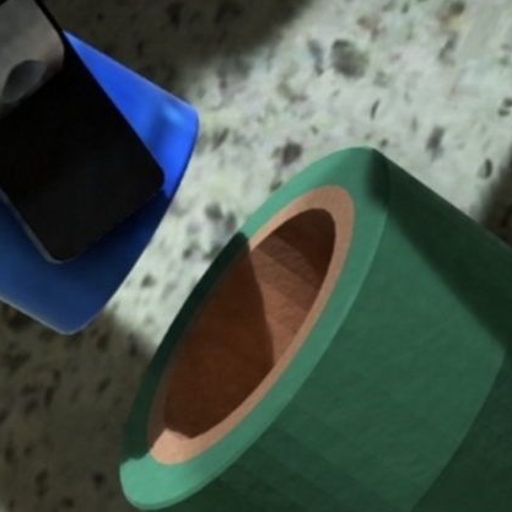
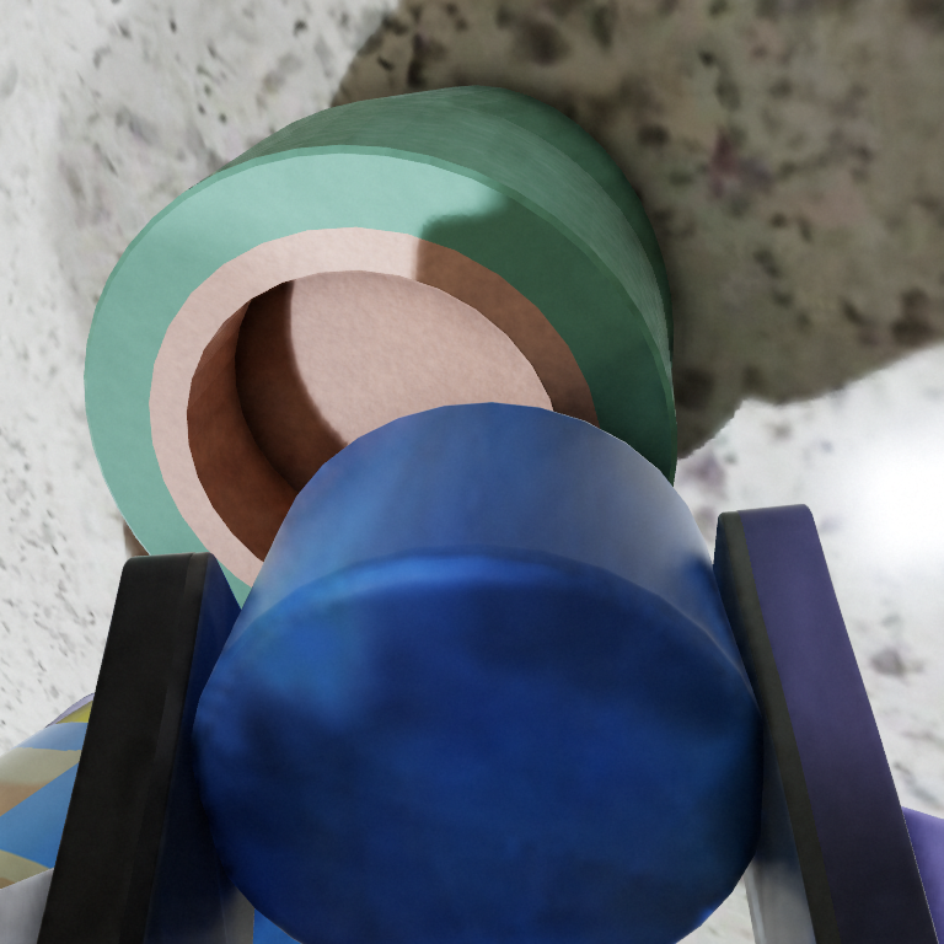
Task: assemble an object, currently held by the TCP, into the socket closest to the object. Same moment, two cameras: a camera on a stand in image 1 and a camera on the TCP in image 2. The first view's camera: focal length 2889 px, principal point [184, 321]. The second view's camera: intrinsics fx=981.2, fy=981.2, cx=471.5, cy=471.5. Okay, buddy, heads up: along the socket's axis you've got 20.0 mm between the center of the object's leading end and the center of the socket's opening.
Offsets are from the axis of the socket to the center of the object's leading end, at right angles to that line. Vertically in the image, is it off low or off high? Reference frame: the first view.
High
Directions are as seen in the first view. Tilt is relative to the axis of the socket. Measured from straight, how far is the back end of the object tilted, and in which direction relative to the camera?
5°, away from the camera
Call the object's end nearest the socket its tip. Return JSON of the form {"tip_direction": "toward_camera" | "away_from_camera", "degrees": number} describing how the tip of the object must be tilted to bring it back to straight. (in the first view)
{"tip_direction": "away_from_camera", "degrees": 5}
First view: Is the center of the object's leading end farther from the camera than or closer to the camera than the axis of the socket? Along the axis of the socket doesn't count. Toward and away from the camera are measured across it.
Farther
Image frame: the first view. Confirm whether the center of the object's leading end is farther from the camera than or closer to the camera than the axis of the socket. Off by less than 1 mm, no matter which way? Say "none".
Farther
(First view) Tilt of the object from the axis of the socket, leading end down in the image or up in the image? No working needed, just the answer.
Up
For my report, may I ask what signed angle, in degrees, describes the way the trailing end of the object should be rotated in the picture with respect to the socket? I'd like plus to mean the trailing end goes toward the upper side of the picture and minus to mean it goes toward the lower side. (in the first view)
+5°
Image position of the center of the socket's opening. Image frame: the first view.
[248, 323]
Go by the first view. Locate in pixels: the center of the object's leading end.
[133, 223]
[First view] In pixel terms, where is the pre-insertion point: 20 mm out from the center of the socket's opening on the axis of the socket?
[147, 254]
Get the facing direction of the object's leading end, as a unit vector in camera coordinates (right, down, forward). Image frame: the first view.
[0.85, 0.48, 0.23]
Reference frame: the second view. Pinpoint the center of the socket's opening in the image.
[371, 455]
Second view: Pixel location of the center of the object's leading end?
[490, 601]
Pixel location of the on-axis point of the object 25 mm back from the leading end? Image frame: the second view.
[478, 793]
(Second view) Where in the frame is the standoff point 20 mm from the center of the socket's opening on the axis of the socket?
[325, 557]
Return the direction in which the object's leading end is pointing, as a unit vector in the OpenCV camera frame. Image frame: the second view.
[0.05, -0.44, 0.90]
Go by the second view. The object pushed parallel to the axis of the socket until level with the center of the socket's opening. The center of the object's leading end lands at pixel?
[510, 492]
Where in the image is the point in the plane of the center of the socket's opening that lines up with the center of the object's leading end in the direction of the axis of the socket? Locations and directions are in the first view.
[231, 290]
